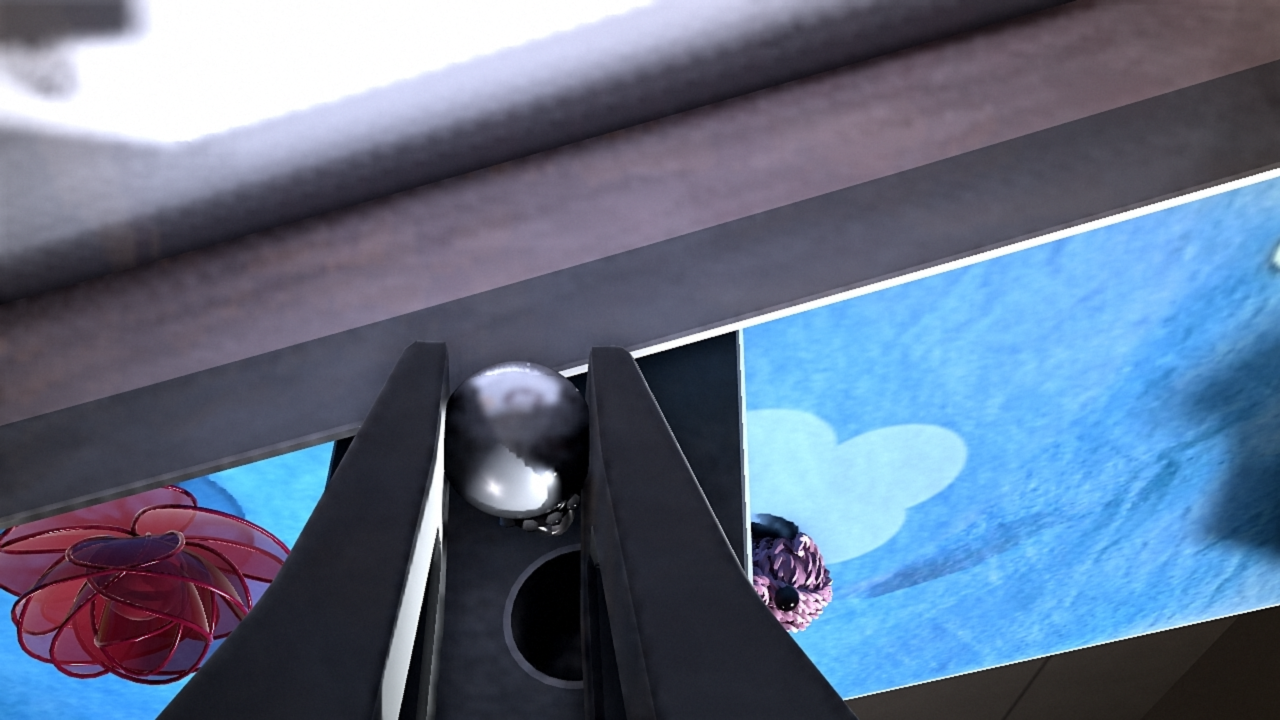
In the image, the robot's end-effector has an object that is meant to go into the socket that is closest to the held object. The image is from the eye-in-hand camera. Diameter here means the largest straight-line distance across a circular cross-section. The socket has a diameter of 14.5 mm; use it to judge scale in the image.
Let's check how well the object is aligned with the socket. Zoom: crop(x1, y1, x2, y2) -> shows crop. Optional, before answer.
crop(370, 280, 810, 720)
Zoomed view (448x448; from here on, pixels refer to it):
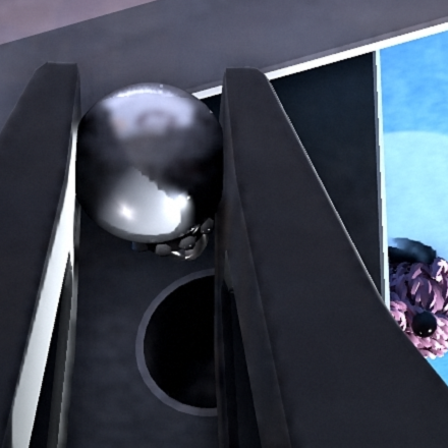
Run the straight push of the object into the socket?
No. Shift the object 2.8 mm to the near side. Then guide it straight in.
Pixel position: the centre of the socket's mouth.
[214, 339]
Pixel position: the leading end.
[187, 257]
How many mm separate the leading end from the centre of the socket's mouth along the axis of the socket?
12.1 mm
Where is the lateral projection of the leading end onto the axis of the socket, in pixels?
[194, 282]
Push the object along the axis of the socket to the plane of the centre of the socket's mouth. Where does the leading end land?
[208, 315]
